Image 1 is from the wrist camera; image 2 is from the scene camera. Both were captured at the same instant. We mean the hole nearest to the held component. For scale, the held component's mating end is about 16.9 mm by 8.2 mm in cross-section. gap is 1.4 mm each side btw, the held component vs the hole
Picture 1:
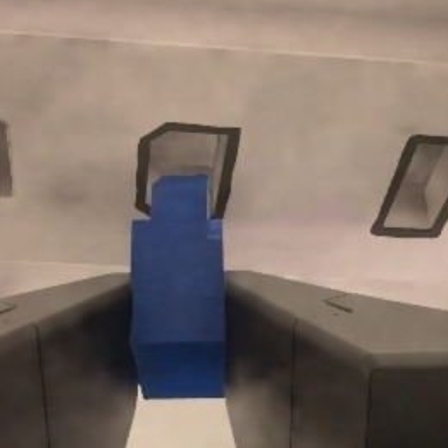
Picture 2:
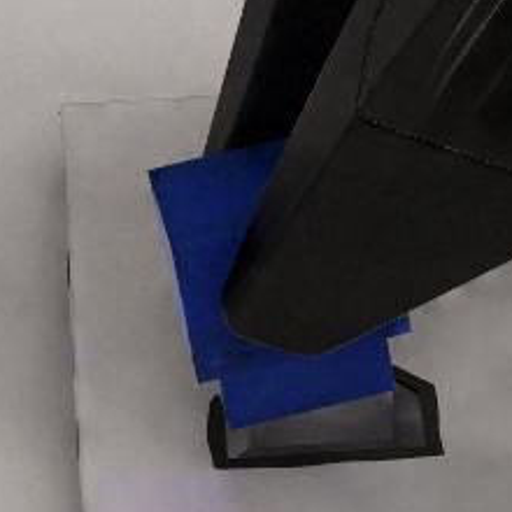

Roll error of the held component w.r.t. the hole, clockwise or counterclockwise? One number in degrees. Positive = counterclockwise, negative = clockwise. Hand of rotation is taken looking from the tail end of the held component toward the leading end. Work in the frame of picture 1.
8

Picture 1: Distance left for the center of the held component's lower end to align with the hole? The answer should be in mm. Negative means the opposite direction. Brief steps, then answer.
Leading end at (182,206), hole at (184,177)
Gap along the axis ≈ 4.1 mm
Pushed straight in, it lands at (182,185)
Its miss has a component of 2.1 px left
Scale that way ≈ 6.65 px/mm
Offset = 2.1 / 6.65 = 0.3 mm
Answer: -0.3

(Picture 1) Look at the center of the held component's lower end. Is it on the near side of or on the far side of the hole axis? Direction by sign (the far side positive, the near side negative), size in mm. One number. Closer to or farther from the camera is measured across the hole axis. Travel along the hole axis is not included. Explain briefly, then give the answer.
Picture 1: leading end at (182,206), hole at (184,177)
Picture 2: leading end at (305,384), hole at (323,415)
Let g be the gap along the axis, d the offset away from picture 1's camera, and s the offset to the right in picture 1
s ≈ -0.3 mm
In picture 1 it looks 4.2 mm out along the axis: 0.76 g + 0.65 d = 4.2
In picture 2 it looks -1.7 mm across the axis (right is positive): -0.99 d + 0.15 s = -1.7
Solving: g = 4.1 mm, d = 1.7 mm
Answer: 1.7

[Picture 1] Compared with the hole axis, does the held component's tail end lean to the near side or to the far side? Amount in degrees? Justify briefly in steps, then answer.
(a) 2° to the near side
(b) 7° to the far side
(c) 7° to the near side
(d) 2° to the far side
If it were straight, the held component would be seen about 51° from end-on
It's seen about 58° from end-on
Its tail end leans 58 - 51 = 7° to the far side, so its leading end points to the near side
Answer: b
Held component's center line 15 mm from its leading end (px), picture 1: (181,297)
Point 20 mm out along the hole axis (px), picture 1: (183,289)
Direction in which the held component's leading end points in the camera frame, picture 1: [0.00, -0.88, 0.48]
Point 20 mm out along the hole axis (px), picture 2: (319,260)
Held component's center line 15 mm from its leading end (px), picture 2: (283,270)
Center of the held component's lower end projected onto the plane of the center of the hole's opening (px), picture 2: (305,415)

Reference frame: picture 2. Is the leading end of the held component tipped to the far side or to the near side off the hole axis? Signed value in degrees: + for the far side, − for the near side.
1

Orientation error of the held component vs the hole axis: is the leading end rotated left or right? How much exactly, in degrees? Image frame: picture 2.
Right, 7°

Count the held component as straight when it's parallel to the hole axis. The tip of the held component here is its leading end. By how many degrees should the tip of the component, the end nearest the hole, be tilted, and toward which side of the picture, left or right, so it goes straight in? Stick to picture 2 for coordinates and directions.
7° to the left
